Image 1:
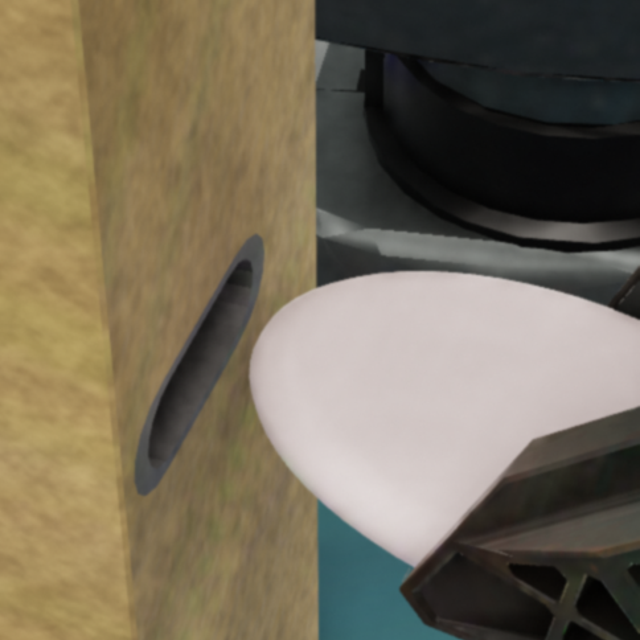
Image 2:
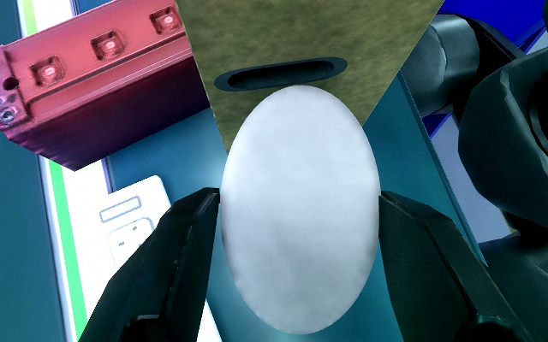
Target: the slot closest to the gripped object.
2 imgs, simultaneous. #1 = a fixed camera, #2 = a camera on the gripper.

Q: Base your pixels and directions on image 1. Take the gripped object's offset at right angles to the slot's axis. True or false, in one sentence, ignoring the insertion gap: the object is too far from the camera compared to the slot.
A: True, it is too far from the camera.

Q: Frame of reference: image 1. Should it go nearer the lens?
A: Yes

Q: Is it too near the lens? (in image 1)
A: No

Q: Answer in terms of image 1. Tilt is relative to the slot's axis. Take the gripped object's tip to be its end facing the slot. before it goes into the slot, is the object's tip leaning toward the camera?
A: no

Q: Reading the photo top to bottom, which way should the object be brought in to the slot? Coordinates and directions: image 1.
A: Toward the bottom

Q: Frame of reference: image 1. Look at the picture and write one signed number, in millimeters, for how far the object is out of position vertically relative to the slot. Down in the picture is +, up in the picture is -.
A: -6.3 mm

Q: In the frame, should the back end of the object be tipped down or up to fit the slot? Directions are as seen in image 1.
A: up

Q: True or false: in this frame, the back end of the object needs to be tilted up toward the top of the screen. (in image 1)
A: True

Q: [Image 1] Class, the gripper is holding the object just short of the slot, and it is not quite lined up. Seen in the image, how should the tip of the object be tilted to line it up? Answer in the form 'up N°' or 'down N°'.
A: down 12°
